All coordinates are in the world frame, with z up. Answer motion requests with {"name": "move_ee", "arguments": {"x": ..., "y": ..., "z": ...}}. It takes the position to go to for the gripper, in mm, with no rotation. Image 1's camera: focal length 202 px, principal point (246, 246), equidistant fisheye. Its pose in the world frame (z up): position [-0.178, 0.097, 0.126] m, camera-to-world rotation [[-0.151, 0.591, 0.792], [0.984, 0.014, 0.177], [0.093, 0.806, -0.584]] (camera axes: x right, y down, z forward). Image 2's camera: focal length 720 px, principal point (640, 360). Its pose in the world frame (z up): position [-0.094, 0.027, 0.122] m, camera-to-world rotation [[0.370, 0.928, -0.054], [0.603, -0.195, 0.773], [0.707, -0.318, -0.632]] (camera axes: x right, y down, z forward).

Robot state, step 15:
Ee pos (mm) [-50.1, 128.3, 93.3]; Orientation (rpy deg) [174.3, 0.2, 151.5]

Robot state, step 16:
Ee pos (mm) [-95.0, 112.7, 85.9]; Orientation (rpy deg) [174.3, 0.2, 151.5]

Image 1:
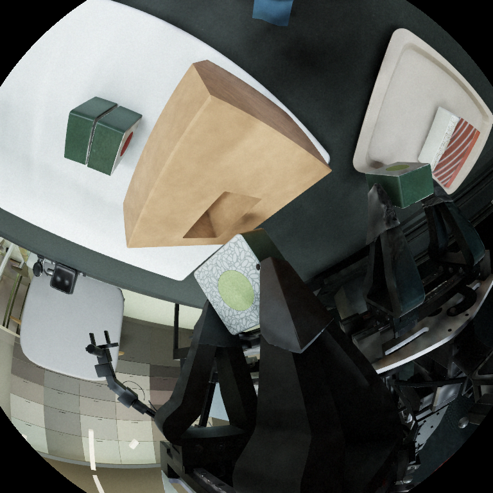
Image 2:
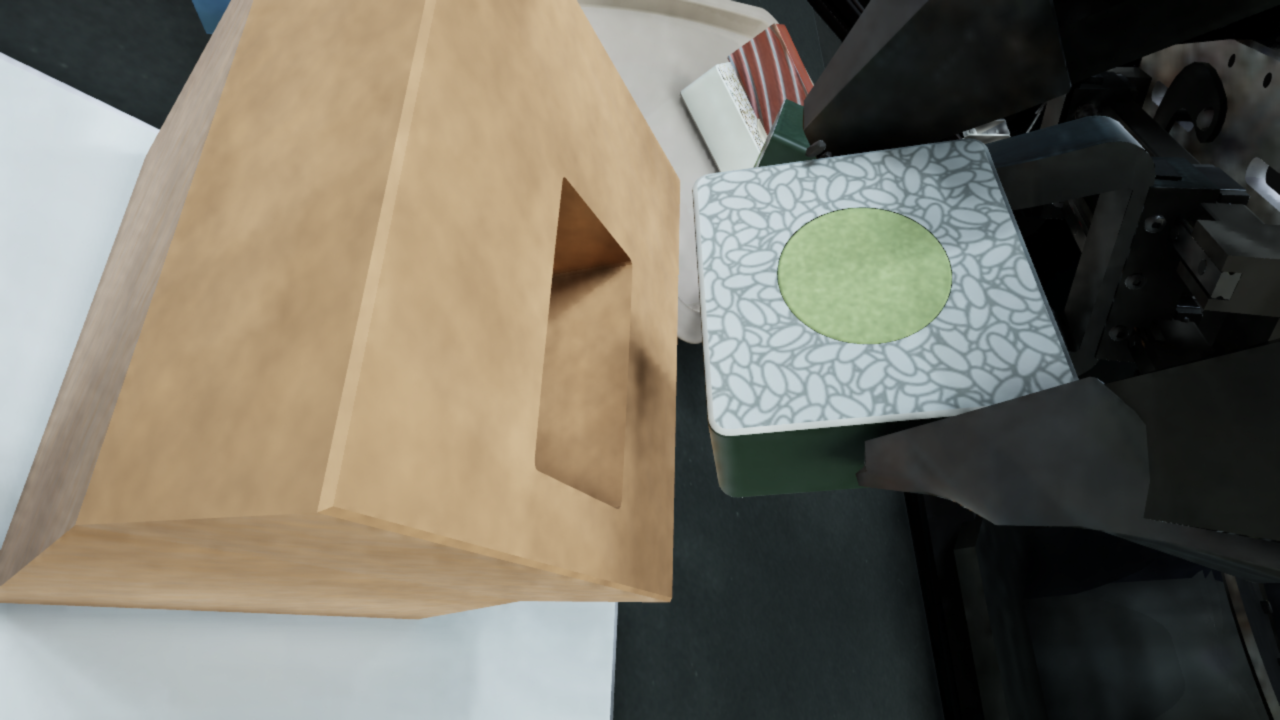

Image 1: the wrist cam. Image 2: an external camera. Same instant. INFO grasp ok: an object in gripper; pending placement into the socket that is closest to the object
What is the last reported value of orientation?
[174.3, 0.2, 151.5]

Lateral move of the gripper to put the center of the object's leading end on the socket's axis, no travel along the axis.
{"name": "move_ee", "arguments": {"x": -95.7, "y": 114.5, "z": 85.5}}

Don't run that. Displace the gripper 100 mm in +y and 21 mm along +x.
{"name": "move_ee", "arguments": {"x": -74.0, "y": 212.7, "z": 85.9}}

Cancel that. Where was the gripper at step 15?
[-50.1, 128.3, 93.3]
